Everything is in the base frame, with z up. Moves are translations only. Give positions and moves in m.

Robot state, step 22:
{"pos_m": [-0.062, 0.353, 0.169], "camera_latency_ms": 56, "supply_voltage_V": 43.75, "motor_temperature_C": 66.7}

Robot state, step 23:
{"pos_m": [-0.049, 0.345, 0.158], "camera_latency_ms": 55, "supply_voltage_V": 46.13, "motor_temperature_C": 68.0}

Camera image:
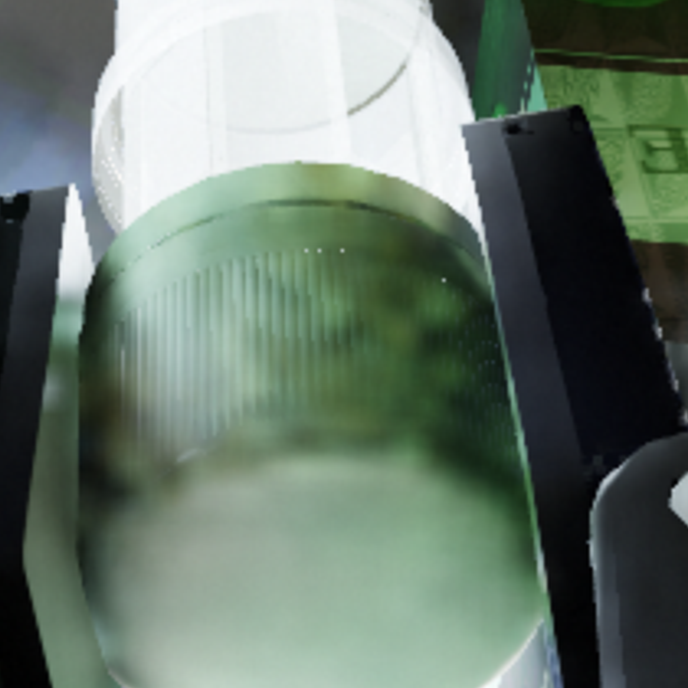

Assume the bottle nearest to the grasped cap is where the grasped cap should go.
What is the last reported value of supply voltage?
46.13 V
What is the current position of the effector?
[-0.049, 0.345, 0.158]
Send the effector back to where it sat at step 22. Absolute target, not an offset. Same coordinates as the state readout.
[-0.062, 0.353, 0.169]
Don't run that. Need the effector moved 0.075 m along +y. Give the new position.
[-0.049, 0.420, 0.158]
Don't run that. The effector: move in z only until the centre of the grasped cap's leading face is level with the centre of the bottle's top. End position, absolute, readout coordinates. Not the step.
[-0.049, 0.345, 0.157]
